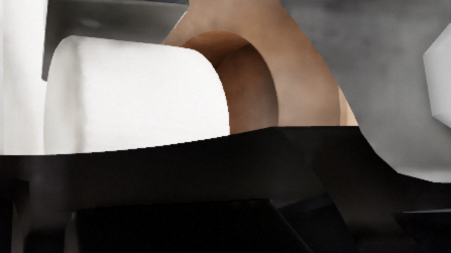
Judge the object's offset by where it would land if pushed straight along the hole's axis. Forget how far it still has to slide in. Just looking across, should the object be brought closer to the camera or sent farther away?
closer
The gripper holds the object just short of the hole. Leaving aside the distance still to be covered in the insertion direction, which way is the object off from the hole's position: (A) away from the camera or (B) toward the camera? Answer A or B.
A
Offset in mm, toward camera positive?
-3 mm
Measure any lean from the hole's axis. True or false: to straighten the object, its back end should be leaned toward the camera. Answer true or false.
true
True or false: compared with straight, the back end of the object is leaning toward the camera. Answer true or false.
false
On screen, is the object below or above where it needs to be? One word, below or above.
below
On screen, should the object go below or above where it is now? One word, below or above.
above
